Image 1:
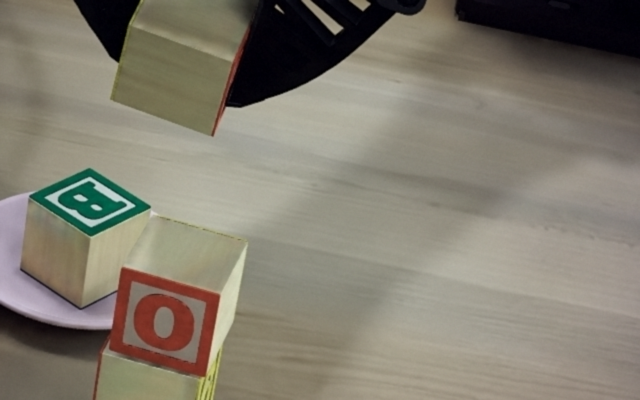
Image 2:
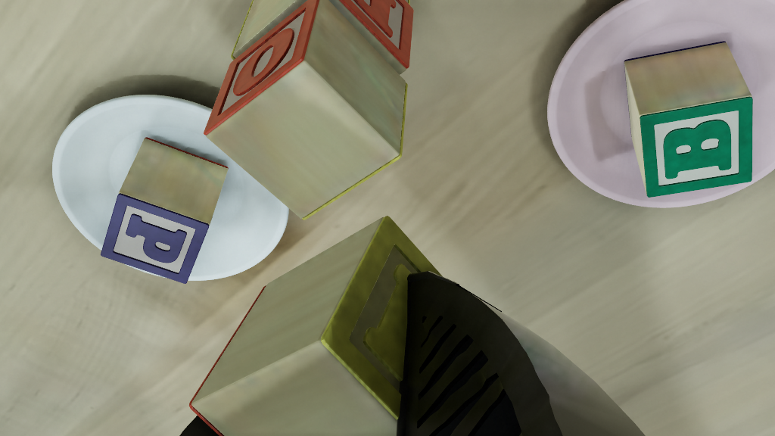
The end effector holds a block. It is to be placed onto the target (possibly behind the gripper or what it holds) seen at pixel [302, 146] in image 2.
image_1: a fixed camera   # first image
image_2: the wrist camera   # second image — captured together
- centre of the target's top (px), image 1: [185, 253]
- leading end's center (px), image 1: [176, 86]
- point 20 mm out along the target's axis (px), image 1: [195, 194]
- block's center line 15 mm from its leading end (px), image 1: [187, 47]
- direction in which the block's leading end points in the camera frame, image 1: [-0.24, 0.67, 0.70]
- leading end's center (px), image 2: [378, 311]
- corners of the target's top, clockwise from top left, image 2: [201, 134], [301, 57], [403, 157], [303, 222]
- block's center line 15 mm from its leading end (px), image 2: [349, 373]
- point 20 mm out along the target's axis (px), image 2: [288, 207]
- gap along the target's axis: 44.0 mm
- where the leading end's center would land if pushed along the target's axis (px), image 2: [393, 156]
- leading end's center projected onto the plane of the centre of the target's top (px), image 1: [155, 217]
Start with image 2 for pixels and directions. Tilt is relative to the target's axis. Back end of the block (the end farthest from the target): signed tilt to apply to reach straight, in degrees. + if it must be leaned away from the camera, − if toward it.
2.2°
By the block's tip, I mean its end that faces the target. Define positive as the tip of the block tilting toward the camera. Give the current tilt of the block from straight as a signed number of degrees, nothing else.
-2.2
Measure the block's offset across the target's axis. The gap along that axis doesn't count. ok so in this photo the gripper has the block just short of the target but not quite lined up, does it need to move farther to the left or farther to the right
farther to the left
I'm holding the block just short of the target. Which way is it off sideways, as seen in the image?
Right.
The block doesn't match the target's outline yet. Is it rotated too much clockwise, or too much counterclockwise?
It's rotated too much counterclockwise.
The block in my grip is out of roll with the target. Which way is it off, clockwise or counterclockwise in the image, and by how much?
Counterclockwise, by 2.0°.
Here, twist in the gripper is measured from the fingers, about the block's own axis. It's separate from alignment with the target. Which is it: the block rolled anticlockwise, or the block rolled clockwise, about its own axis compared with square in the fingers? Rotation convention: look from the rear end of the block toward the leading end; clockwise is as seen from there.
anticlockwise
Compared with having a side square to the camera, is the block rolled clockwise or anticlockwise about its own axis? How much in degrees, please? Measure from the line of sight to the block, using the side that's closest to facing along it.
29.7 degrees clockwise
